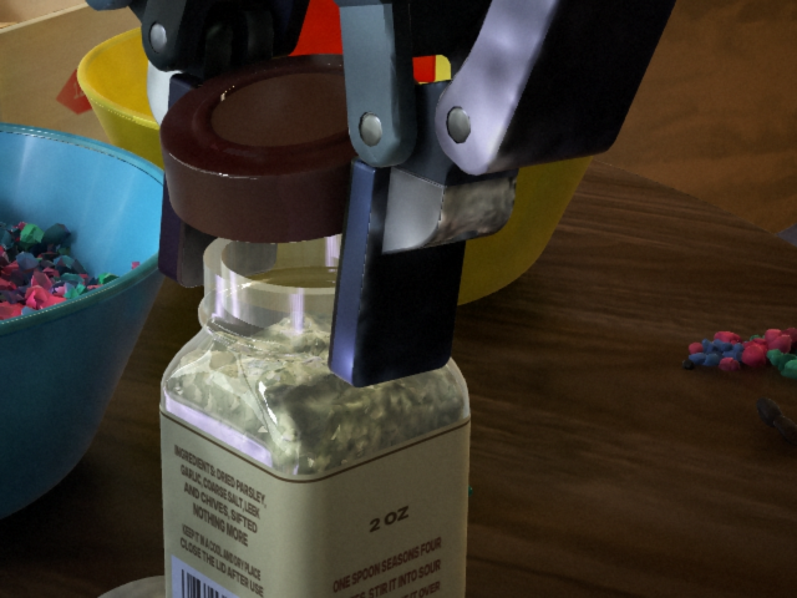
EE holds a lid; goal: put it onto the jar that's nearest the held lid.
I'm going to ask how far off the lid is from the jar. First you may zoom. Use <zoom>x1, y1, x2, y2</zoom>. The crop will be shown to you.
<zoom>150, 0, 640, 490</zoom>
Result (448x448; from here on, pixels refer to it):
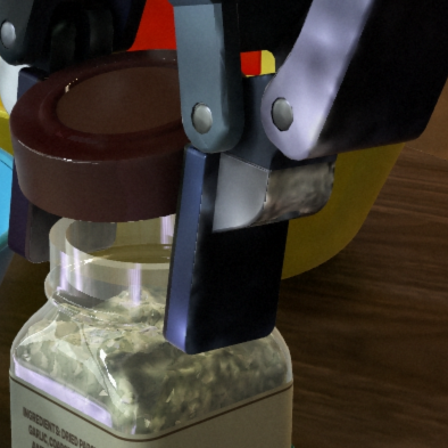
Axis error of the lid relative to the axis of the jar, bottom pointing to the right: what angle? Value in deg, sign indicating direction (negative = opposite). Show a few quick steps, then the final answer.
Bottom at (139, 161)
10 mm back along its center line: (131, 112)
If it were straight, that would be at (138, 108)
The difference has a component of 7.5 px to the left
At about 5.53 px/mm, that's 7.5 / 5.53 = 1.4 mm
Its top leans asin(1.4 / 10) = 8° that way, so its bottom points to the right
=> 8
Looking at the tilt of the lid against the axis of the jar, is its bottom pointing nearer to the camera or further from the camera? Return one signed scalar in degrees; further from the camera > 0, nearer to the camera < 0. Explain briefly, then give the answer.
If it were straight, the lid would be seen about 72° from end-on
It's seen about 62° from end-on
Its top leans 72 - 62 = 10° nearer to the camera, so its bottom points further from the camera
=> 10
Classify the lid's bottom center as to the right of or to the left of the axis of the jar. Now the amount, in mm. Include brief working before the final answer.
Bottom at (139, 161), jar at (151, 232)
Gap along the axis ≈ 13.9 mm
Pushed straight on, it lands at (139, 232)
Its miss has a component of 11.4 px to the left
Scale that way ≈ 5.37 px/mm
Offset = 11.4 / 5.37 = 2.1 mm
=> left, 2.1 mm
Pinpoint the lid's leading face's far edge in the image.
(136, 107)
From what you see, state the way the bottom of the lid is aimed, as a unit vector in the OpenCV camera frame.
[0.12, 0.84, 0.52]
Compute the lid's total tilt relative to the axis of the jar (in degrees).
13°
